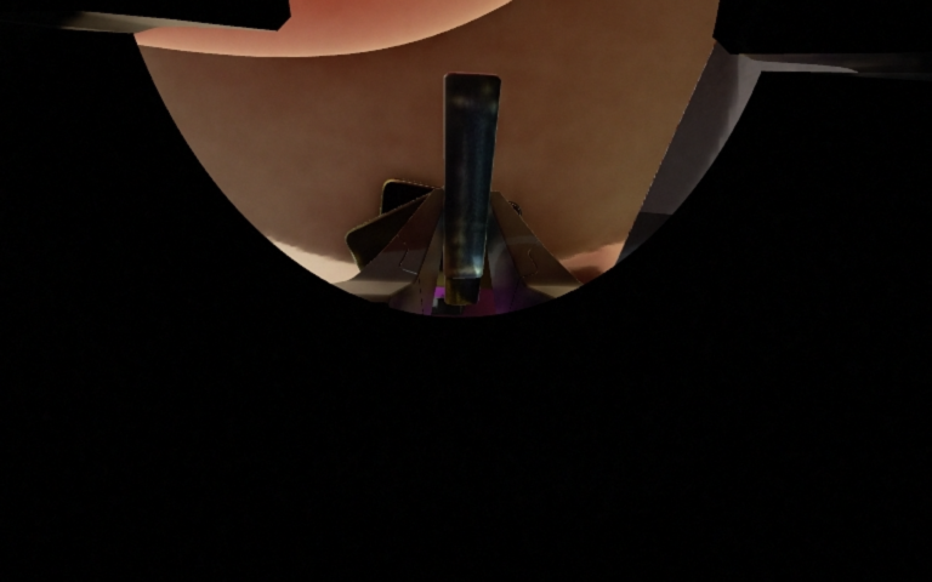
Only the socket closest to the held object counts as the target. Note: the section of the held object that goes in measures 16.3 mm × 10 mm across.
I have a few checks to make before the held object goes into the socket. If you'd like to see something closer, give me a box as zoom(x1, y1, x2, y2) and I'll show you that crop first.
zoom(370, 160, 580, 370)
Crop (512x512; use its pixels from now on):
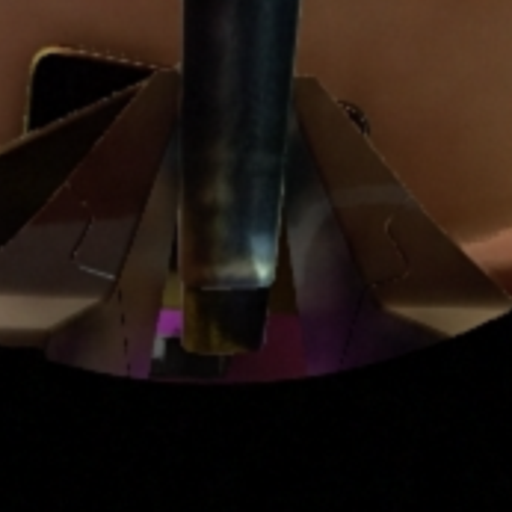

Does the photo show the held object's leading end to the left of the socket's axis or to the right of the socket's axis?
Right

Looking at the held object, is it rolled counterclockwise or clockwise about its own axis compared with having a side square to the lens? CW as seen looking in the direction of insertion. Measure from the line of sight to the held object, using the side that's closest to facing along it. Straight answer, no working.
Counterclockwise

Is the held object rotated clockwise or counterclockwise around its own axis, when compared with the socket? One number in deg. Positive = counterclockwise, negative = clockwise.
+5

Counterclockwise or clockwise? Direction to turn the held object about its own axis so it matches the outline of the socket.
Clockwise

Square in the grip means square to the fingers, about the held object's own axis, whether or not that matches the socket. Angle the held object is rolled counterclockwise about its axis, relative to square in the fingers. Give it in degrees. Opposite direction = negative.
+3

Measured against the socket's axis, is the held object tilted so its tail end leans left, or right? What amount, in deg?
0 degrees
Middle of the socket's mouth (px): (179, 356)
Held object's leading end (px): (222, 341)
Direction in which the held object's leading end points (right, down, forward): [-0.05, 0.78, 0.62]
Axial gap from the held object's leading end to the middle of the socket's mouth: 6 mm
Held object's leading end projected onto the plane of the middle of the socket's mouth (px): (221, 364)
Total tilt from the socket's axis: 2 degrees
